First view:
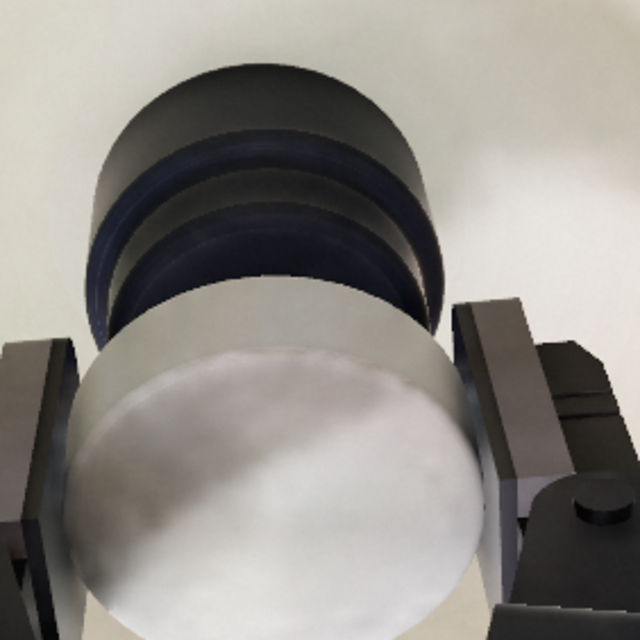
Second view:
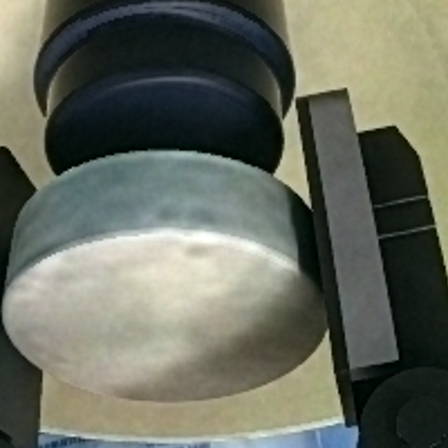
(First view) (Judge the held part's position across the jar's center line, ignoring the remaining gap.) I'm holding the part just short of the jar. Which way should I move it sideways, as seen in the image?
Right.
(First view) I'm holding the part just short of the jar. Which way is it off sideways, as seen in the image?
Left.
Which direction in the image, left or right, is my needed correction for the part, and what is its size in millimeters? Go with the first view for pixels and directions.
Right, 1 mm
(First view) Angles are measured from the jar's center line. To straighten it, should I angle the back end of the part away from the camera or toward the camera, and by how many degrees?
Toward the camera, 4.8 degrees
